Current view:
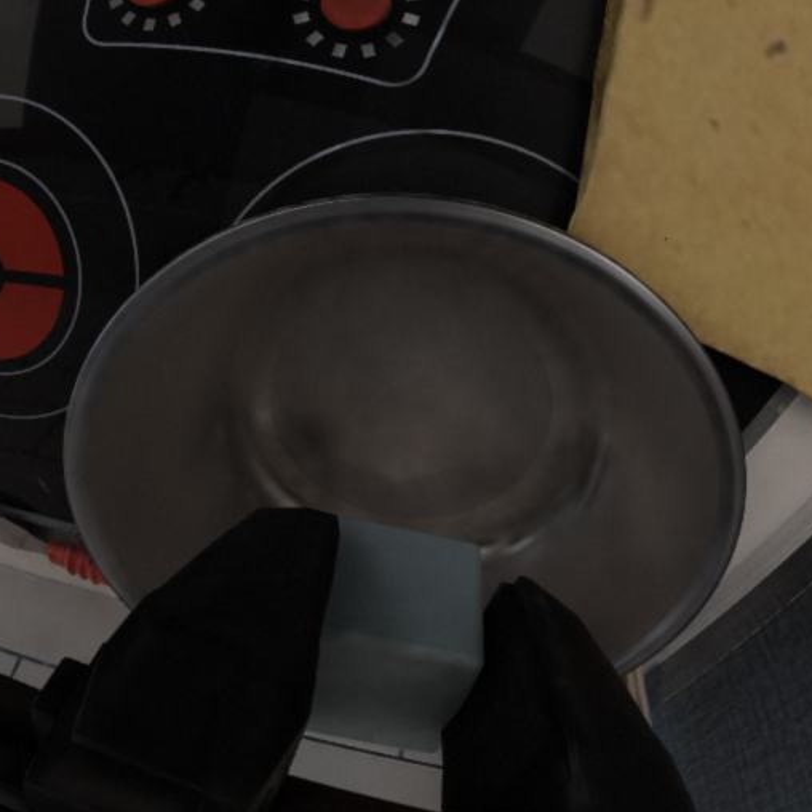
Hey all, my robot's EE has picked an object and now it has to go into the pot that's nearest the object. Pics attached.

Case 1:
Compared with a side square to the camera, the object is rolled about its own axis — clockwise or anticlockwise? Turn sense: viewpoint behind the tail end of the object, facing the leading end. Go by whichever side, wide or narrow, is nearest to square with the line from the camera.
Clockwise
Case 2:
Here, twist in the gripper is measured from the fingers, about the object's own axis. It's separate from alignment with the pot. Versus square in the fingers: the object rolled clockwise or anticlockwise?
Anticlockwise
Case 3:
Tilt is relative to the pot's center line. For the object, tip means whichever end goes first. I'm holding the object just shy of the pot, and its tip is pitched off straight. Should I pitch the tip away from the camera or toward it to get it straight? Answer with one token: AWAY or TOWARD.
TOWARD
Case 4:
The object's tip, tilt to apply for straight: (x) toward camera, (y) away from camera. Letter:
x
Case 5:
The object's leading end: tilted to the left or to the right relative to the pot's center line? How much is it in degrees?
Right, 1°
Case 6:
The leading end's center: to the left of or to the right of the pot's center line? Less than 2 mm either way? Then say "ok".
ok
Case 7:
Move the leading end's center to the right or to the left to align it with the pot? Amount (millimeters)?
Right, 0.4 mm
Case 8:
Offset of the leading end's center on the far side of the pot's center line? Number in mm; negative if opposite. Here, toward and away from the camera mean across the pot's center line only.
+0.2
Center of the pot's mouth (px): (395, 569)
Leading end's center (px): (391, 581)
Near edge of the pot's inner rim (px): (431, 222)
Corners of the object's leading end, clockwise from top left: (328, 508), (483, 541), (443, 642), (313, 616)
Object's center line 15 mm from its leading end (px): (382, 650)
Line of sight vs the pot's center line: 48°
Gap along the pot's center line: 2.7 mm
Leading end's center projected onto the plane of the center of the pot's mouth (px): (392, 569)
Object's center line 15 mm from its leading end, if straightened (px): (383, 657)
